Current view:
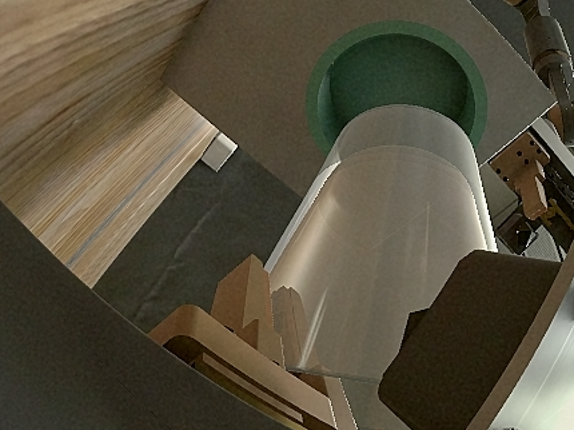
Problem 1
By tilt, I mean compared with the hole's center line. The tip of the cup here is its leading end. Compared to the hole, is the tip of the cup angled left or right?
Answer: Right.

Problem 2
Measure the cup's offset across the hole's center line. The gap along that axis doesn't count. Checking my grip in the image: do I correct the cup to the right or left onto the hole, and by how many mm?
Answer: Left, 5.4 mm

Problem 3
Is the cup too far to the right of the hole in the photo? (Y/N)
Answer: Y

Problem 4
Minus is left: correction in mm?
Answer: -5.4 mm

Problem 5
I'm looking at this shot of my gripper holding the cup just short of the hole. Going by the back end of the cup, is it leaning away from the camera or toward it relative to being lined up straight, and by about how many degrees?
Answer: Away from the camera, 17°

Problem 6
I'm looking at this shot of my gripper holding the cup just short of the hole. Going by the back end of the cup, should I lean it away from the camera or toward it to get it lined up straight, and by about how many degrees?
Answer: Toward the camera, 17°

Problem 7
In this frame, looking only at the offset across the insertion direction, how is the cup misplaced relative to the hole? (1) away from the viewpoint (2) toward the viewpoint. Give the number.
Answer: 1
